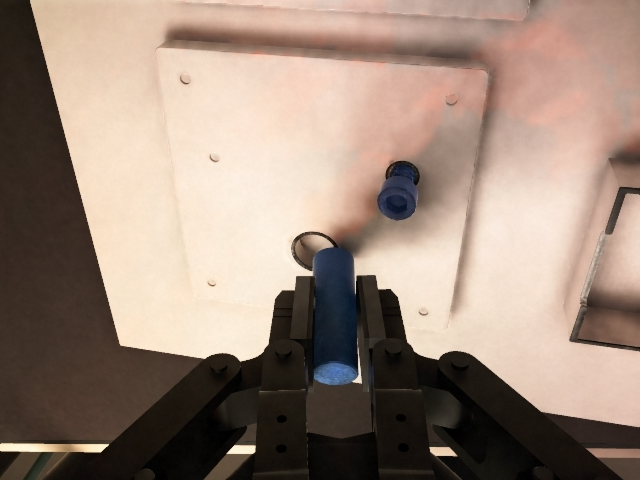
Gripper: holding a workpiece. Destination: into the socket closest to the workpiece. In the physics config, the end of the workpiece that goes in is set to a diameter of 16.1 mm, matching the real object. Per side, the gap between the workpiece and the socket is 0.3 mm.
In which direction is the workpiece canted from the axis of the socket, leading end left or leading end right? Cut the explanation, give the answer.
Left
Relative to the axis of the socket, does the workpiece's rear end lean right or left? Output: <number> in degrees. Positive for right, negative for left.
+14
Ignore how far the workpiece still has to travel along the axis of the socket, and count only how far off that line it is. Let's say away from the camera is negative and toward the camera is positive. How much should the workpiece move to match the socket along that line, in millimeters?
-3.6 mm
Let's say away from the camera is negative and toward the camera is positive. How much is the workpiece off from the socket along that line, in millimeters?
+3.6 mm
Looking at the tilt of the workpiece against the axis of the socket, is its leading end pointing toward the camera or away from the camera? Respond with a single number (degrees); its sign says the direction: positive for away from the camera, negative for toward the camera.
-10
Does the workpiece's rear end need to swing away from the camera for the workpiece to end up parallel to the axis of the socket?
No
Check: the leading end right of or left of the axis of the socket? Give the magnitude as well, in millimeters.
Right, 7.7 mm
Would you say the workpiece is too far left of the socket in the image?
No
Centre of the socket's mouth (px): (315,252)
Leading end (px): (333,260)
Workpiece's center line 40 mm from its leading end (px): (334,350)
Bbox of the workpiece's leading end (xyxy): [312, 246, 354, 272]
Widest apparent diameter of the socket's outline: 42 px
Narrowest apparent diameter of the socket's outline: 33 px
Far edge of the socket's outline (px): (310,267)
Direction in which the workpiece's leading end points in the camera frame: [0.01, -0.74, 0.67]
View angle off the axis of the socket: 38°
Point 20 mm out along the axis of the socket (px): (304,283)
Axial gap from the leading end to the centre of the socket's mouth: 5.7 mm
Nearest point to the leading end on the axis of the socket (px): (312,260)
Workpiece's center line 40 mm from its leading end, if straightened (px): (311,331)
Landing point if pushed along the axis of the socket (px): (336,251)
